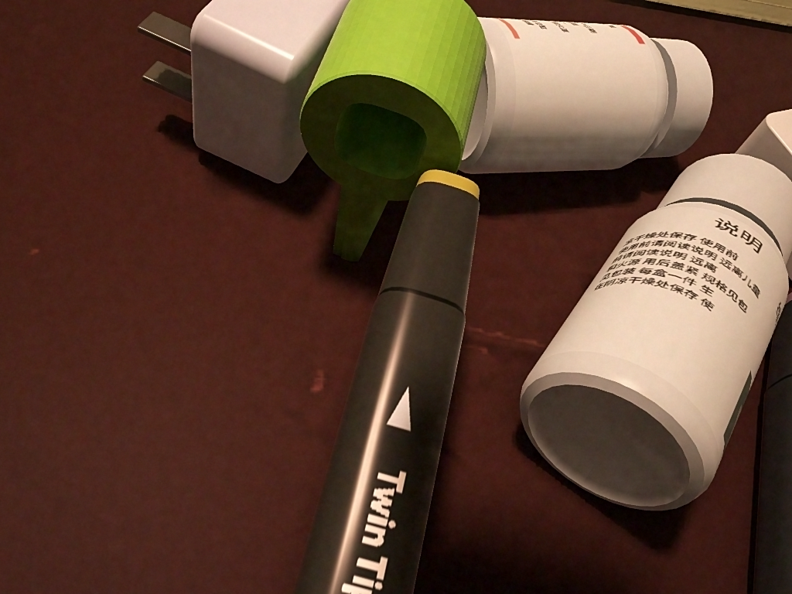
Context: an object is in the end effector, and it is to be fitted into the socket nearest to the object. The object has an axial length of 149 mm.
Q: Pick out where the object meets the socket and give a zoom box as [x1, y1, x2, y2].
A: [250, 0, 710, 460]
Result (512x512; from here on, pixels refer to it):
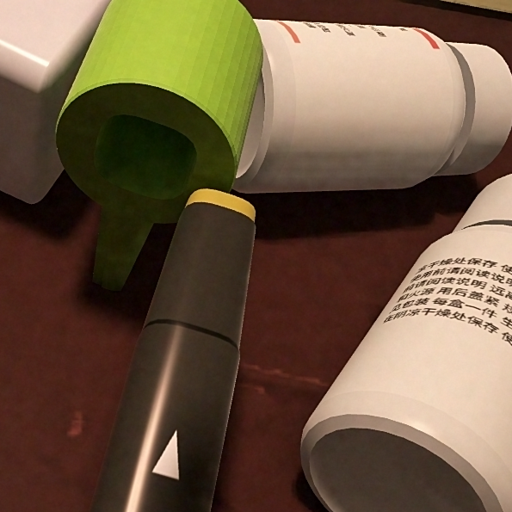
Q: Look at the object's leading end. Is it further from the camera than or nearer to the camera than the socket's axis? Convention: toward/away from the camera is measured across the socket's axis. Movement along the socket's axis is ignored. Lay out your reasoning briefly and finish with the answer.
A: Leading end at (219, 211), socket at (144, 159)
Gap along the axis ≈ 2.9 mm
Pushed straight in, it lands at (222, 198)
Its miss has a component of 15.1 px further from the camera
Scale that way ≈ 4.53 px/mm
Offset = 15.1 / 4.53 = 3.3 mm
Final answer: Further
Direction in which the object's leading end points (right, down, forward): [0.22, -0.85, 0.47]
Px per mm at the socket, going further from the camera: 4.7
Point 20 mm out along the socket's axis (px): (112, 254)
